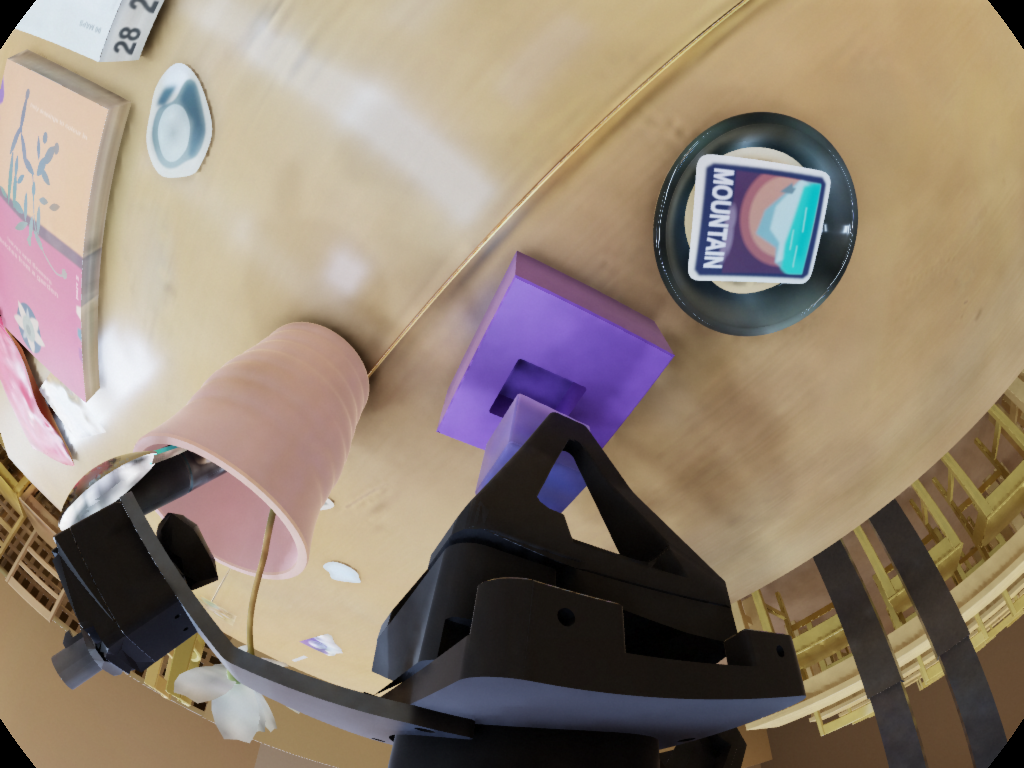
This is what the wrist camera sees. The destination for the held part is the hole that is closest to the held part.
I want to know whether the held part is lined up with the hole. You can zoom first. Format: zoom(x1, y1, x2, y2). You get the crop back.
zoom(450, 310, 630, 490)
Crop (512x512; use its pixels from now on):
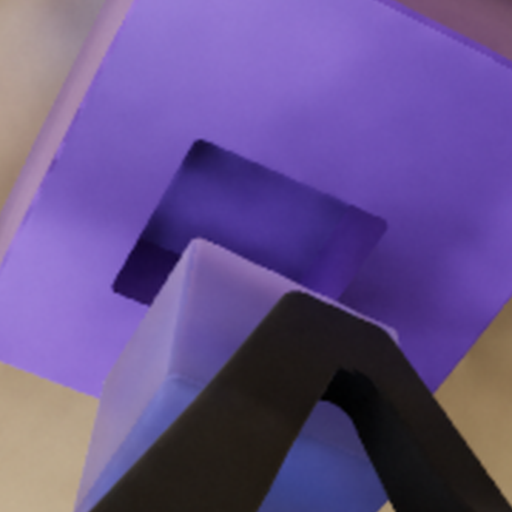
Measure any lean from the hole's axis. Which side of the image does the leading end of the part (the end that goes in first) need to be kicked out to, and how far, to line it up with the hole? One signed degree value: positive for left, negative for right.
4°
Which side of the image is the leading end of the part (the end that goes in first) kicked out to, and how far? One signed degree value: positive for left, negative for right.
-4°
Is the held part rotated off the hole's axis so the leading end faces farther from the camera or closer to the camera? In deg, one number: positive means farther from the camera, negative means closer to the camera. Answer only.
1
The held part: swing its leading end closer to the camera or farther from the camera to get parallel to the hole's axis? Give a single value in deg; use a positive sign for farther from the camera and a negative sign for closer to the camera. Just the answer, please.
-1
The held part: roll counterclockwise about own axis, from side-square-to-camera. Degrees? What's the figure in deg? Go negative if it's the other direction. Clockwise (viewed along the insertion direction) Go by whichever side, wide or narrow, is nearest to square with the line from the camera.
-24
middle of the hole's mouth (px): (247, 257)
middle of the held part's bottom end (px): (248, 355)
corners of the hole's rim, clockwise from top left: (196, 136), (391, 222), (292, 363), (108, 290)
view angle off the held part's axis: 40°
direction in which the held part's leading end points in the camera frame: [0.11, -0.54, 0.84]
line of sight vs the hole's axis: 36°
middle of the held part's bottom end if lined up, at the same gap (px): (250, 355)
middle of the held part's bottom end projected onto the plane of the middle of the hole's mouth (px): (245, 257)
